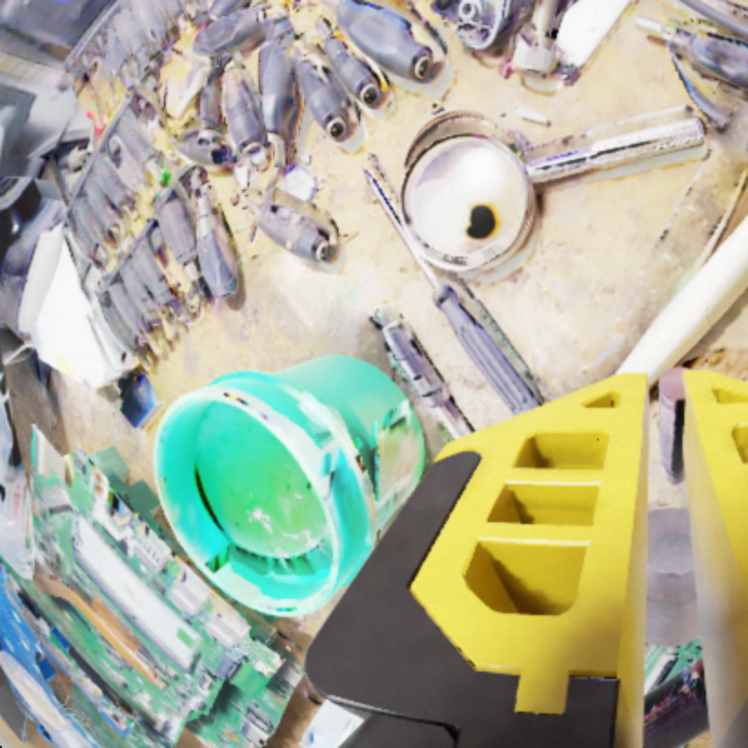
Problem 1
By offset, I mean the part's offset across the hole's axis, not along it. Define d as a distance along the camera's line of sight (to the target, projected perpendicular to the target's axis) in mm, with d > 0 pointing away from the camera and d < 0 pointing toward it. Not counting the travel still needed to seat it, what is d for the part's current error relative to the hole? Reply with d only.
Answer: 9.2

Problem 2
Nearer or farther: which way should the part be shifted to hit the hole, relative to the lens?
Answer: Nearer

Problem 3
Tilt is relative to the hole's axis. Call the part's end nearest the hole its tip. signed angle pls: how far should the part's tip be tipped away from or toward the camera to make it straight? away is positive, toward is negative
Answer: -10°

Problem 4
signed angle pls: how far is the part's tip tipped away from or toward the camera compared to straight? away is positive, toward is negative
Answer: +10°

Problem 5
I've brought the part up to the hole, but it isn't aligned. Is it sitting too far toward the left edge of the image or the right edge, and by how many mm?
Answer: The left edge, 1.0 mm
